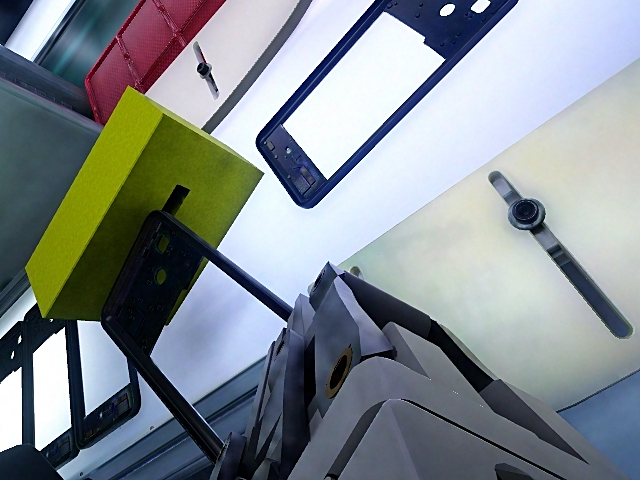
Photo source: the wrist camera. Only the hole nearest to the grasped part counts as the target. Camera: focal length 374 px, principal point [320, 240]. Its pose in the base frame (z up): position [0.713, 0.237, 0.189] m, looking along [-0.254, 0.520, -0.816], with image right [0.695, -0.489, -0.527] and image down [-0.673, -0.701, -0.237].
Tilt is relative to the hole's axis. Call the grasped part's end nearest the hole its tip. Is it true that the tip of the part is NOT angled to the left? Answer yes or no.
no
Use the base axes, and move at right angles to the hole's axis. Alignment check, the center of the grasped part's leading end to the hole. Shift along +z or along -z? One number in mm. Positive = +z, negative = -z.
-10.4
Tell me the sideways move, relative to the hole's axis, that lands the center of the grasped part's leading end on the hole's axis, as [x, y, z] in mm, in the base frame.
[13.8, 3.5, -10.4]
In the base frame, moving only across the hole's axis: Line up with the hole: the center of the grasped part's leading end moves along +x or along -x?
+x
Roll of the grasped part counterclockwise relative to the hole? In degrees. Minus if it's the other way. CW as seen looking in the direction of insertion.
+2
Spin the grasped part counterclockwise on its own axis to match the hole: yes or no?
no
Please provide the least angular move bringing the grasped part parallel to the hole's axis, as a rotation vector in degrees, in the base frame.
[-6, -1, -6]
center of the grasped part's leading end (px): [128, 263]
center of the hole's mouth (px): [150, 242]
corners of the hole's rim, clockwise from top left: [177, 183], [190, 189], [125, 295], [110, 294]
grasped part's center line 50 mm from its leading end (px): [173, 308]
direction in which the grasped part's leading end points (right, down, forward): [-0.75, -0.45, 0.49]
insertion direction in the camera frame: [-0.64, -0.52, 0.57]
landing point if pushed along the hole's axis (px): [123, 257]
